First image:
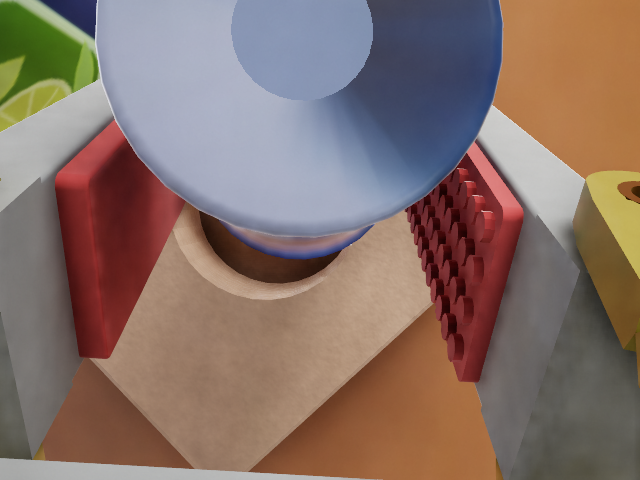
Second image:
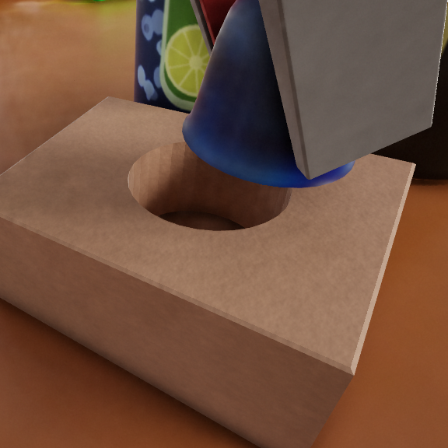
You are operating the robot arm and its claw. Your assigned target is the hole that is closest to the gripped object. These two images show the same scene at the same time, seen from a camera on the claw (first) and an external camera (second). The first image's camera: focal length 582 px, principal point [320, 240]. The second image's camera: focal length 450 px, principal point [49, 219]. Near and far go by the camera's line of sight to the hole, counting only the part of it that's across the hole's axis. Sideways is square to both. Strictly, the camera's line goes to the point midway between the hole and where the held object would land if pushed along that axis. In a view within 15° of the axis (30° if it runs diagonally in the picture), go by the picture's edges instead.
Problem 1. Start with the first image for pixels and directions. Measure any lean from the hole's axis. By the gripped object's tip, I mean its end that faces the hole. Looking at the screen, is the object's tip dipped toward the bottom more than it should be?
Yes
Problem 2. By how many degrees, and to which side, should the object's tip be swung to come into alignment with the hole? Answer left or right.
4.0 degrees, right
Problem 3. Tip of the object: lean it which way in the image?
Right
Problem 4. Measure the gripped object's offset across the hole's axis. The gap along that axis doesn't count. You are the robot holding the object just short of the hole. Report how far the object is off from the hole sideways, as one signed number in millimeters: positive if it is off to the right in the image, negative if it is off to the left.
+9 mm
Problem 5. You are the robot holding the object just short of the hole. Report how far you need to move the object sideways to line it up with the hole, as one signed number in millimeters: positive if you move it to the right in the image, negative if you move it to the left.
-9 mm
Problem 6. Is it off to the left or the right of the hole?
right
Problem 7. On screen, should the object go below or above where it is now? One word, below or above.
below
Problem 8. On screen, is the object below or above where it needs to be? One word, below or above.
above
